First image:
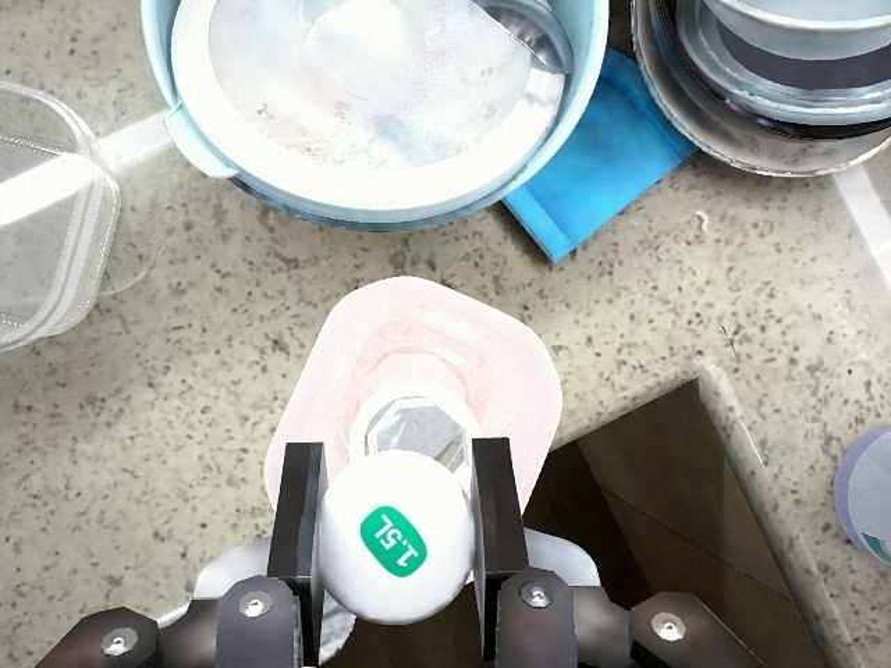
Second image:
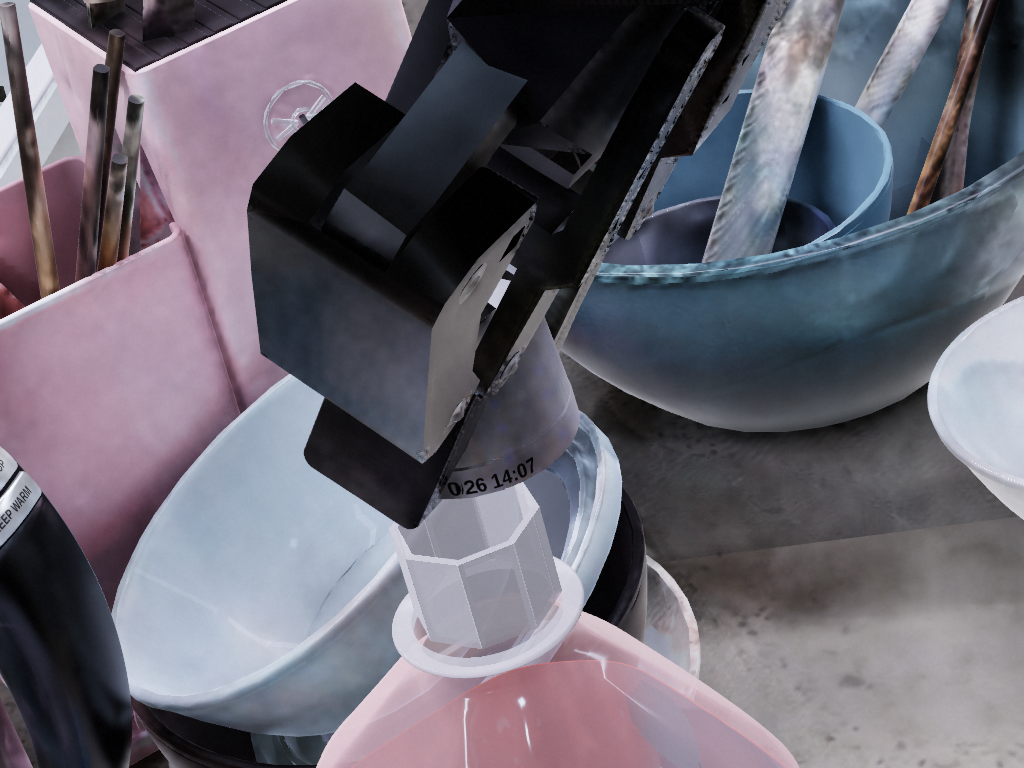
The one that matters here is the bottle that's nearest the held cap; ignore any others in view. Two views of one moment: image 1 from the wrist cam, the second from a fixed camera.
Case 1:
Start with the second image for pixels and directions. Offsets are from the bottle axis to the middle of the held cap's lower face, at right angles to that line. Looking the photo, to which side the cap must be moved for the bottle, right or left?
Left
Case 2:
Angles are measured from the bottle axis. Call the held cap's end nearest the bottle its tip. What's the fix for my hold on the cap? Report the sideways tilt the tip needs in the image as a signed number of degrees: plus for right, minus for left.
-2°
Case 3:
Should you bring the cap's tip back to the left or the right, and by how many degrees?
The left, 2°
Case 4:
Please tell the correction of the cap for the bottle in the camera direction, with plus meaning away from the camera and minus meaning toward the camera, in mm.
+12.7 mm
